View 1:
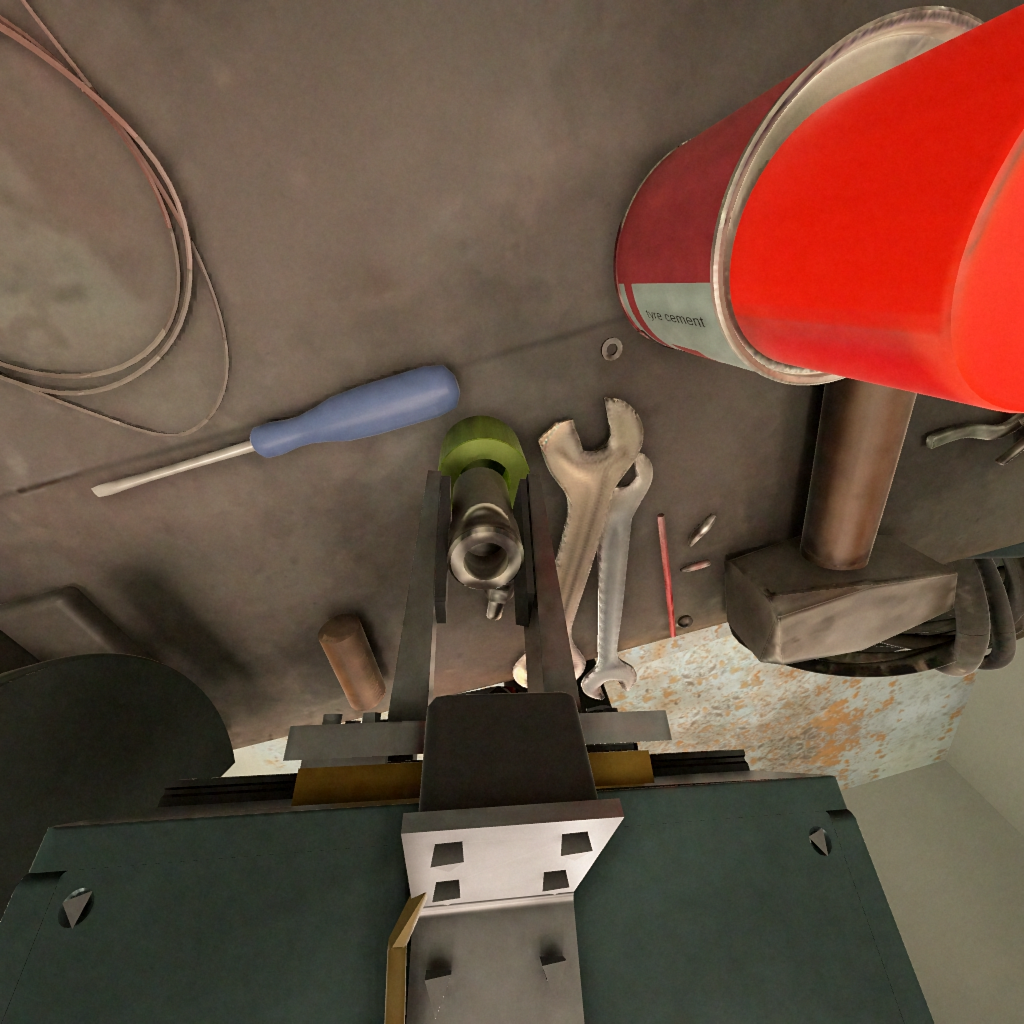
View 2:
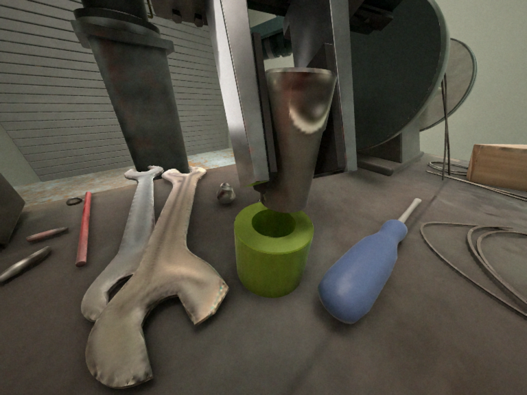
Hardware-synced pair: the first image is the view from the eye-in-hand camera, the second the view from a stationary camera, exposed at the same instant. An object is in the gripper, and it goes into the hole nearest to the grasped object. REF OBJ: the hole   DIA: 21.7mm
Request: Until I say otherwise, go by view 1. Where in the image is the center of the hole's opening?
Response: (484, 483)
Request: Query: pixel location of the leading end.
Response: (480, 492)
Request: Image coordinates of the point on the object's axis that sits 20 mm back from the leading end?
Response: (483, 518)
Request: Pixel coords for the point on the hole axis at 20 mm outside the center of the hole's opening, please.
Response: (487, 506)
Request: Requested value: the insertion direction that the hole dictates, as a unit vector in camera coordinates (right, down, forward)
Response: [-0.11, -0.49, 0.87]
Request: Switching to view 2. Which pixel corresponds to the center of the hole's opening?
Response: (273, 221)
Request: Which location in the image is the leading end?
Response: (283, 198)
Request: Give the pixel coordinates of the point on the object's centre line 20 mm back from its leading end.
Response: (289, 153)
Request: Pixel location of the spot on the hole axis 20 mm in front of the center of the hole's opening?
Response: (276, 185)
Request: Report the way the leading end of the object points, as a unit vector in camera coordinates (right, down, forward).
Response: [-0.04, 0.85, 0.52]
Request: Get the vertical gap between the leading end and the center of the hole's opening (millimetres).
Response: 14.5 mm
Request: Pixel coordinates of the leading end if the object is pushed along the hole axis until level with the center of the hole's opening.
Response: (280, 224)
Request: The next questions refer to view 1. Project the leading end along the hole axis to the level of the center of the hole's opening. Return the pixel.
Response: (479, 476)
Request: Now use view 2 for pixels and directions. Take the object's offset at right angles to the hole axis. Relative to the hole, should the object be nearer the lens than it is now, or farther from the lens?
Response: Farther
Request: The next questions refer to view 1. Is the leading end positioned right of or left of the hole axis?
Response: left
